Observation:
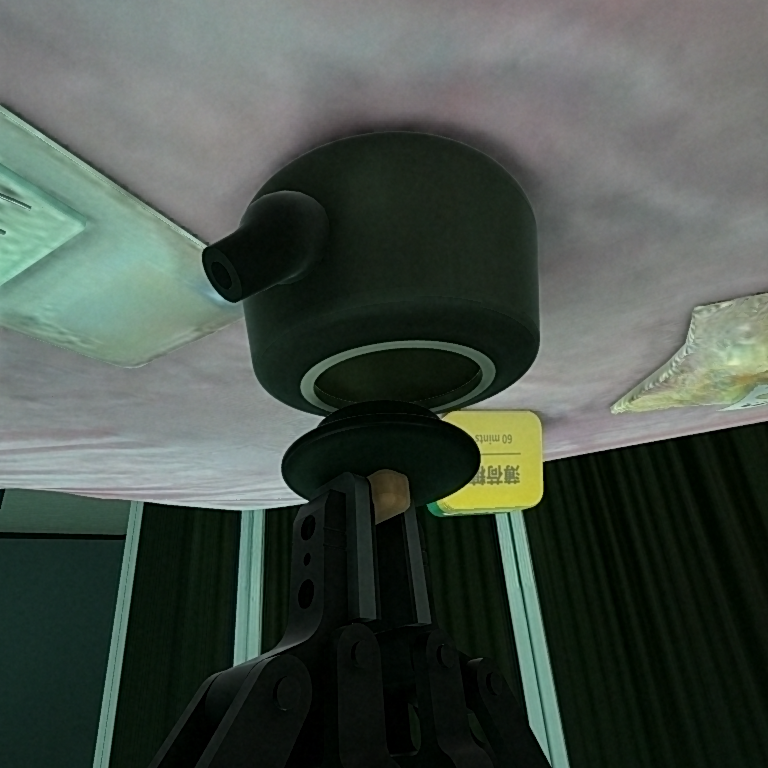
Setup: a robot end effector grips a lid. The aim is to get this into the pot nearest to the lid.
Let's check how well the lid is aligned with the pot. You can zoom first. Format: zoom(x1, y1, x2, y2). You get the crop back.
zoom(230, 270, 550, 590)
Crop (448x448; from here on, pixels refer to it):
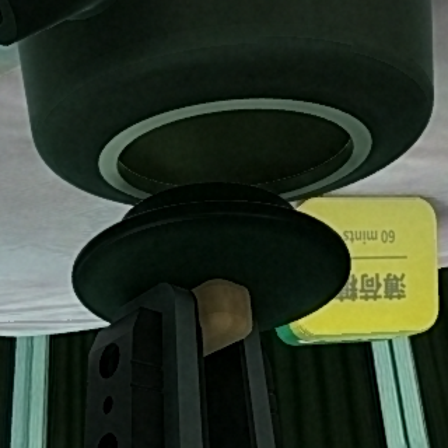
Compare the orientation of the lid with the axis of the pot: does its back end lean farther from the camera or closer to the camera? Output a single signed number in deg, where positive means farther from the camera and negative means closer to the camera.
-14.5
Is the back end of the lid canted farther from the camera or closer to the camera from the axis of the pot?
closer
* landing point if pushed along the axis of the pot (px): (206, 189)
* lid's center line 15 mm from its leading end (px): (213, 294)
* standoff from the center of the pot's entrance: 11.0 mm
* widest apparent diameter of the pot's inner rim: 237 px
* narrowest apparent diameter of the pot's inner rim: 91 px
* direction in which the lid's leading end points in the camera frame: [-0.06, -0.79, 0.61]
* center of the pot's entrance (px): (235, 164)
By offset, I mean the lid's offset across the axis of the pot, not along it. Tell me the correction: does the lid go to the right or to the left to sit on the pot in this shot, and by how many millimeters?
To the right, 7.0 millimeters
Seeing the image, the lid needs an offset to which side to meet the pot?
The right
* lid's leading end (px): (209, 233)
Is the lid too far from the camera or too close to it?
Too far from the camera, by 14.1 mm.
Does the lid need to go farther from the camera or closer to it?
Closer to the camera, by 14.1 mm.
